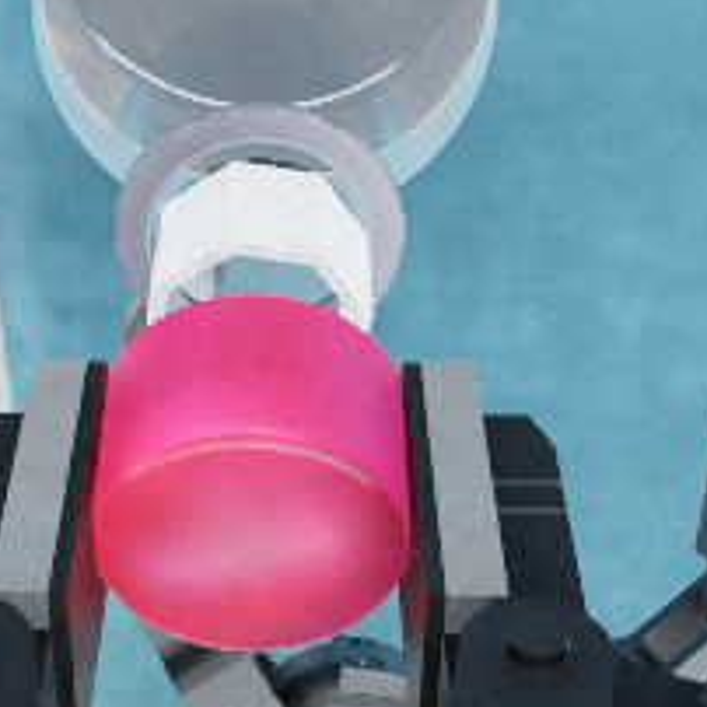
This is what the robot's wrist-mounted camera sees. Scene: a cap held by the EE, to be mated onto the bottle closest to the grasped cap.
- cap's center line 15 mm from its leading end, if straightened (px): (252, 512)
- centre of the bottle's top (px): (256, 338)

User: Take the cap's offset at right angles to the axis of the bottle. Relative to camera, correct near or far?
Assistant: Far

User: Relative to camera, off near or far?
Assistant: Near
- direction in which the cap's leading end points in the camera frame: [0.06, -0.70, 0.71]
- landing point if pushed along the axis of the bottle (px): (256, 320)
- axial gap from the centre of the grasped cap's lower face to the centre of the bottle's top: 15.9 mm
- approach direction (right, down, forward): [0.05, -0.64, 0.77]

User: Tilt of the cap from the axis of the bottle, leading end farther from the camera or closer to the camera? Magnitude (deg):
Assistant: closer, 5°

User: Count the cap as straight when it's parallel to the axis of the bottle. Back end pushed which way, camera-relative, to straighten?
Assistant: Toward the camera.
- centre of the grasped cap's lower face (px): (254, 413)
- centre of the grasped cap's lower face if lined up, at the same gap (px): (254, 431)
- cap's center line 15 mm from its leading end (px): (249, 521)
